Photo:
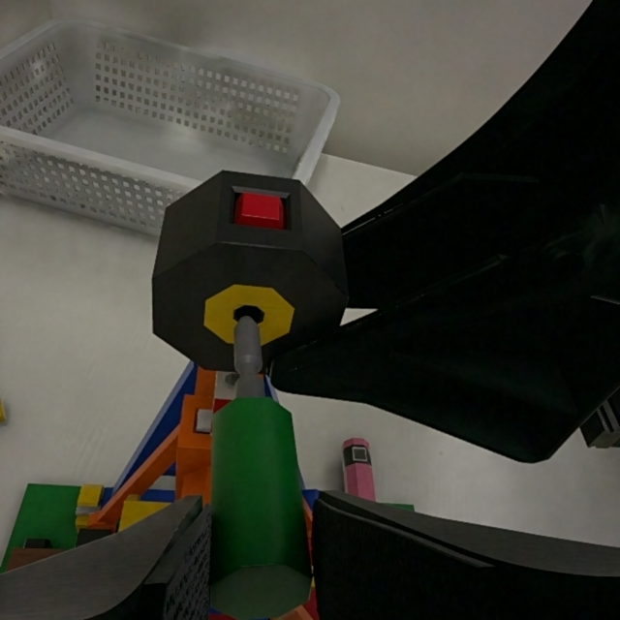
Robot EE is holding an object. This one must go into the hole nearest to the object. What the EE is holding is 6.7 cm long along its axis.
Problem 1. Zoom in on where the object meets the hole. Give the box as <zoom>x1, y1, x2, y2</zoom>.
<zoom>180, 220, 390, 430</zoom>
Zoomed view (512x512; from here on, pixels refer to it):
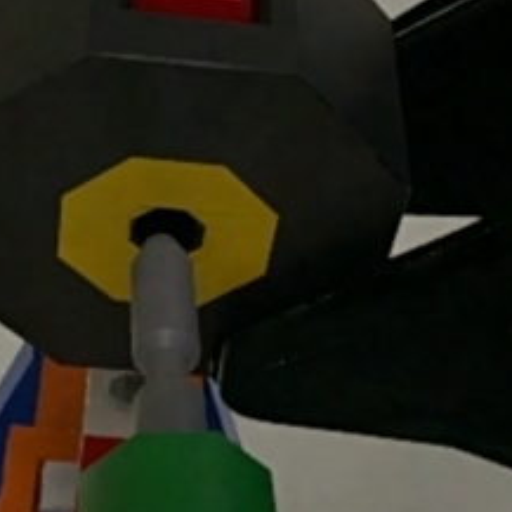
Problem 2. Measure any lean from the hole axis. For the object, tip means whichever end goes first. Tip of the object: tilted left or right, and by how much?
Left by 3.0°
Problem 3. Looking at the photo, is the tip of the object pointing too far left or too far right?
It's pointing too far left.
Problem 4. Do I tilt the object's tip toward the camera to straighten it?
Yes.
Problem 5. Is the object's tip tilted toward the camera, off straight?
No.
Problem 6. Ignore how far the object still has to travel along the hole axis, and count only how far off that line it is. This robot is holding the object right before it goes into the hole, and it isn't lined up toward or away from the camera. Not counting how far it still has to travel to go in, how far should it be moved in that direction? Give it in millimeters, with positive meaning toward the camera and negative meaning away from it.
-6.6 mm
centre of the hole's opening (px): (167, 235)
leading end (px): (160, 244)
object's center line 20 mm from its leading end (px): (168, 383)
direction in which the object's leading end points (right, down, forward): [-0.12, -0.59, 0.80]
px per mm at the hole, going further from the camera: 6.4
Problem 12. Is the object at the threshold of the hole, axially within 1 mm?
no
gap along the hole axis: 7.2 mm
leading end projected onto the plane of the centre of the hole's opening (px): (162, 191)
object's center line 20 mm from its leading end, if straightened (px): (155, 413)
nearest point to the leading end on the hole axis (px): (165, 288)
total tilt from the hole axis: 11.6°
